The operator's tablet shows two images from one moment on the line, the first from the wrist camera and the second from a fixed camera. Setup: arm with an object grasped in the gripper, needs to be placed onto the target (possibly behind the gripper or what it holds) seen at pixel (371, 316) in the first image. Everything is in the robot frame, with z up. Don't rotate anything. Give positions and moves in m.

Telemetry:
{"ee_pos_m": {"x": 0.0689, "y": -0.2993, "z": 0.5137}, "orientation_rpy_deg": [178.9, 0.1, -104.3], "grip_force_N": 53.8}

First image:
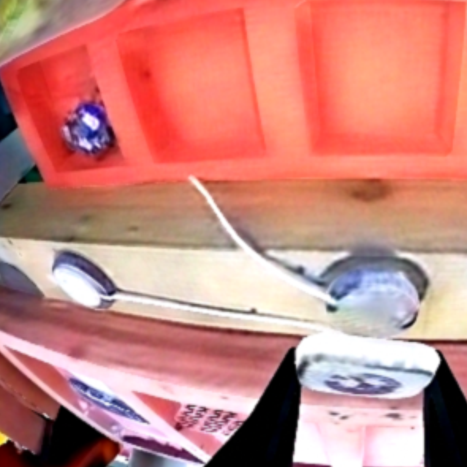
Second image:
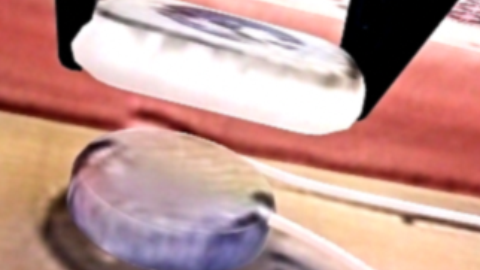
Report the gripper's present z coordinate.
0.5137
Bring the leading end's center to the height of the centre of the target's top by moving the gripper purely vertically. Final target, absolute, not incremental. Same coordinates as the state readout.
{"x": 0.0689, "y": -0.2993, "z": 0.4969}
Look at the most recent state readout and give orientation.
[178.9, 0.1, -104.3]
